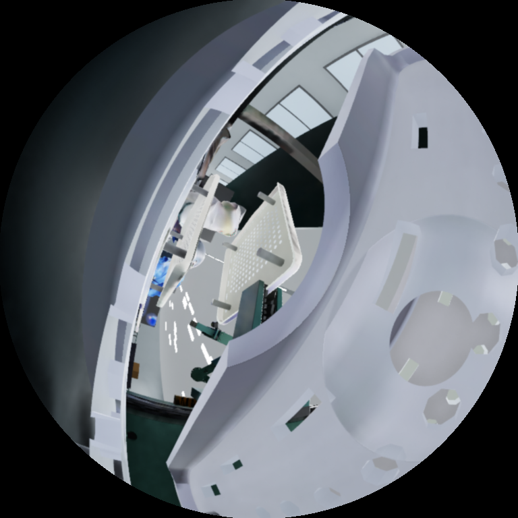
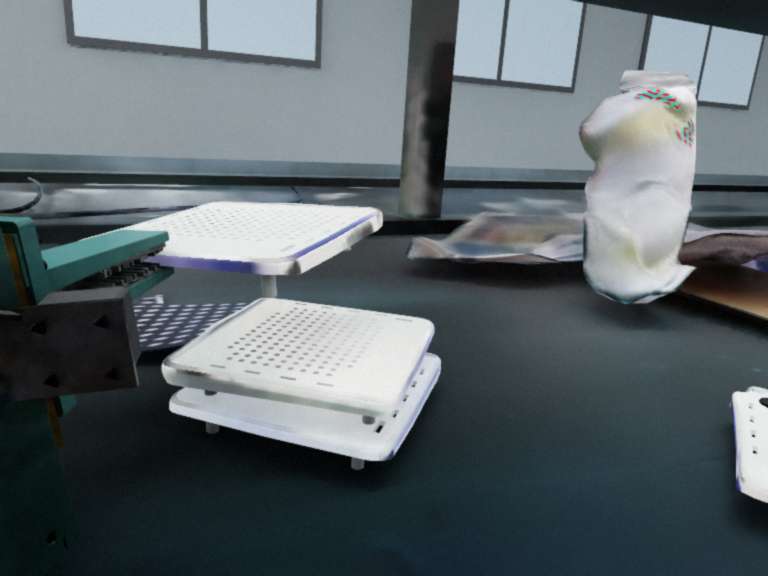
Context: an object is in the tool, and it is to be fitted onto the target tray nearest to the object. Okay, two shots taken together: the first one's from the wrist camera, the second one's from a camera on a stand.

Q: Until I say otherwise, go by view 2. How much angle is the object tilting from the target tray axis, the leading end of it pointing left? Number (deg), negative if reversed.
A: -5

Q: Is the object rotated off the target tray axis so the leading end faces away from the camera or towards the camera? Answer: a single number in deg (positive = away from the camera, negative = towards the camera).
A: 1

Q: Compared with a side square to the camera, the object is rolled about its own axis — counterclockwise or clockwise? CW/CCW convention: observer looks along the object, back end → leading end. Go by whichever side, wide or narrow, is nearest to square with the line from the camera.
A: Clockwise

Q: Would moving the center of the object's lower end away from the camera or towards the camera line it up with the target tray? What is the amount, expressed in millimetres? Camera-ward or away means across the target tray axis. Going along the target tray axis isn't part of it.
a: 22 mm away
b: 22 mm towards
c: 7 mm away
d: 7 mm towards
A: d

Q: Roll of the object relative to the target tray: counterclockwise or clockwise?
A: Clockwise

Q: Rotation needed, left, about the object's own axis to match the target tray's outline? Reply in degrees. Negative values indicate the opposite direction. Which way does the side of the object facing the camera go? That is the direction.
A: -6

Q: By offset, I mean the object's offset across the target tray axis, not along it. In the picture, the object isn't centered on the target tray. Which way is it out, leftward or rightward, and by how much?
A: Leftward, 37 mm

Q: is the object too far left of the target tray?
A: yes

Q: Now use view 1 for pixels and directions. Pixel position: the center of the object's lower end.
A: [235, 246]

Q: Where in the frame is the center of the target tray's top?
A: [187, 243]

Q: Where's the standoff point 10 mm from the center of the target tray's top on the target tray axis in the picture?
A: [195, 246]

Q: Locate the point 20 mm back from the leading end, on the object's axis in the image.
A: [253, 254]

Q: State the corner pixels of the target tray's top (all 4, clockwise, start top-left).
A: [223, 172], [194, 264], [161, 309], [184, 234]

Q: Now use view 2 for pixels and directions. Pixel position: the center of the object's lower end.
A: [244, 263]

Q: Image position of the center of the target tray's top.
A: [312, 337]

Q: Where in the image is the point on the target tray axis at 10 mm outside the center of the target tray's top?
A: [313, 320]

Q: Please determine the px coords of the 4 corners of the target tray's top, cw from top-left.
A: [149, 361], [258, 294], [437, 318], [397, 403]

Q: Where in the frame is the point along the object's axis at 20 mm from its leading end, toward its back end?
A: [240, 226]

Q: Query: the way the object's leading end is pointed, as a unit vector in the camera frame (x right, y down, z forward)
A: [0.02, 0.95, 0.32]

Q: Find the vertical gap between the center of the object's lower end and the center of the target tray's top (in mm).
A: 39 mm

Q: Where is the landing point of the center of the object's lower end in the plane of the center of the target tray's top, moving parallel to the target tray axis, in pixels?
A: [245, 333]

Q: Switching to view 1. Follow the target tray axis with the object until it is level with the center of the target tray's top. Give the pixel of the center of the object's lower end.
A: [197, 228]

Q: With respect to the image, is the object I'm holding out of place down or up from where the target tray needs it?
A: up

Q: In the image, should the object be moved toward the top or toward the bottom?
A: Bottom

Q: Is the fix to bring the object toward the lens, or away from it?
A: Away from the lens, 33 mm.

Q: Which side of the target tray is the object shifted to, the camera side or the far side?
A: The camera side, 33 mm.
